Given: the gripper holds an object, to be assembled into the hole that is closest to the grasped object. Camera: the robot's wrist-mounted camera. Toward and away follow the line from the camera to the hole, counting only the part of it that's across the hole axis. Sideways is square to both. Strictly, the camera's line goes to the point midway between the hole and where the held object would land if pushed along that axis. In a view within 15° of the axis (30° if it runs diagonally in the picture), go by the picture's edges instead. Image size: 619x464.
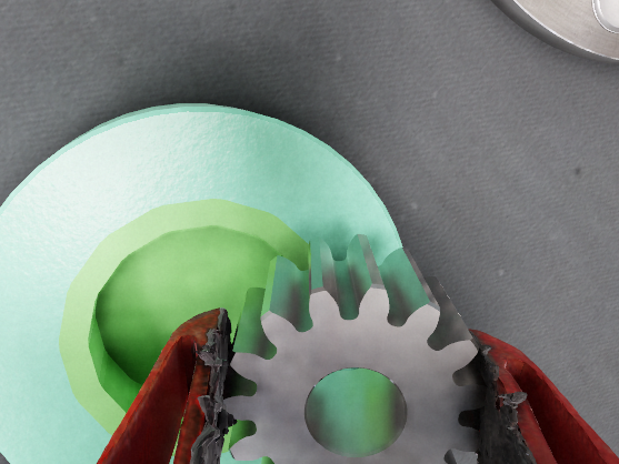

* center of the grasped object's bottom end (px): [344, 335]
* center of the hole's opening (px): [204, 333]
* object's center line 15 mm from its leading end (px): [350, 376]
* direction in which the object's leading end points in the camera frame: [0.05, -0.24, 0.97]
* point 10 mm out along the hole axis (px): [209, 355]
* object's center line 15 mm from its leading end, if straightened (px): [373, 372]
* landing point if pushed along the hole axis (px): [326, 312]
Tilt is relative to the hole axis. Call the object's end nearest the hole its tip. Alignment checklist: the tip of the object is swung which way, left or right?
right
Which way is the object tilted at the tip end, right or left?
Right
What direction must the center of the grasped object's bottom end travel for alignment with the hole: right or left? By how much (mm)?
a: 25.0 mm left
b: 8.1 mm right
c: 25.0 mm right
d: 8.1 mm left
a
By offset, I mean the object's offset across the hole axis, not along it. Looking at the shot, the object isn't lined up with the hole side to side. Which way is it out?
Right
